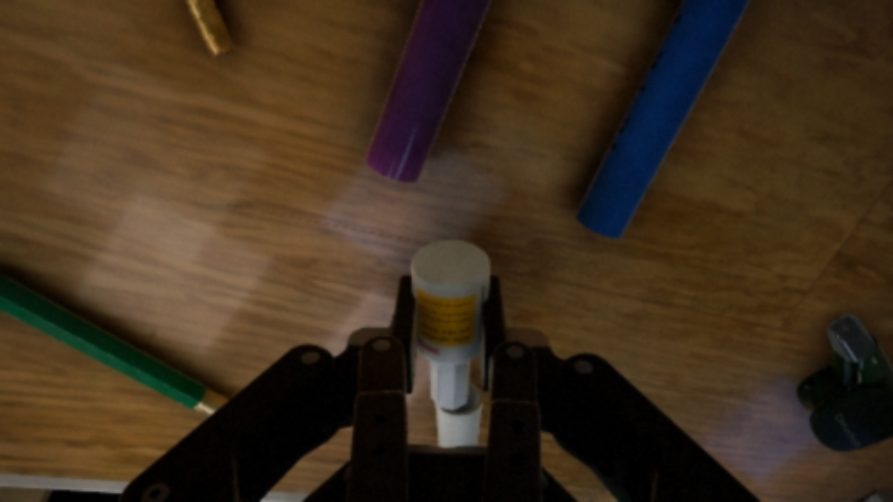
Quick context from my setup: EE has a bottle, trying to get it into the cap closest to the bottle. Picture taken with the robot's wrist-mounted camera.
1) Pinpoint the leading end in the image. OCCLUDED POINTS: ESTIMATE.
(450, 394)
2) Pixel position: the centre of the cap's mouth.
(458, 397)
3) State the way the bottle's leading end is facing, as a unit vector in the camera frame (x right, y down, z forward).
[0.00, 0.81, 0.58]
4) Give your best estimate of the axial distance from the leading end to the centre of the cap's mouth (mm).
8.5
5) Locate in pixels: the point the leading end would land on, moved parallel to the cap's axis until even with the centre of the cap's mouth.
(450, 410)
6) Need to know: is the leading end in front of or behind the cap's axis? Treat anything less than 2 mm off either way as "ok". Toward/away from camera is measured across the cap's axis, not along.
In front
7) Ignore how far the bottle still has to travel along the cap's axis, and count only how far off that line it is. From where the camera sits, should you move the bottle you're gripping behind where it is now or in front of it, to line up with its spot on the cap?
Behind
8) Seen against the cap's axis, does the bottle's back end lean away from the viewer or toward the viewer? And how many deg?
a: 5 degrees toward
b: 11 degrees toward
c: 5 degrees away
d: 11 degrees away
a
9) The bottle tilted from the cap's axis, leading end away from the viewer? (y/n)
Yes
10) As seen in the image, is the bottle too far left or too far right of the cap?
Too far left
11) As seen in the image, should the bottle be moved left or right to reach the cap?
Right
